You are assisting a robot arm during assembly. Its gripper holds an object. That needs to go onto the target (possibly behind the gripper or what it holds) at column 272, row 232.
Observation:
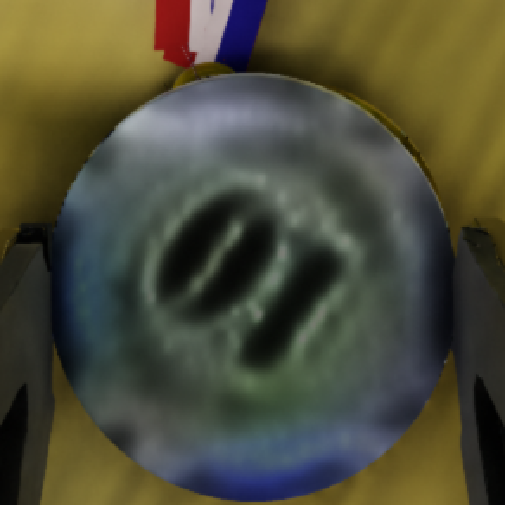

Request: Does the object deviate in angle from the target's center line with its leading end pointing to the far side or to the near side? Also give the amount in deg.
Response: far side, 12°
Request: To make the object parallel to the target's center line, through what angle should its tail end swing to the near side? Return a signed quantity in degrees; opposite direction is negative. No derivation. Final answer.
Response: -12
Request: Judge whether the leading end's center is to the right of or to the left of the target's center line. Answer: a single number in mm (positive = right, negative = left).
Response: -2
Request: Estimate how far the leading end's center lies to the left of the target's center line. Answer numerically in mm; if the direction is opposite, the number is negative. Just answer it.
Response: 2
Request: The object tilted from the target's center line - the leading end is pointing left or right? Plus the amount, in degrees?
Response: 0°
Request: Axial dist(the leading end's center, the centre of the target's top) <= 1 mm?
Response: no
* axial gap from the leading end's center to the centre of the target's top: 9 mm
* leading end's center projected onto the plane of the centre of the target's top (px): (252, 233)
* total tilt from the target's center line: 12°
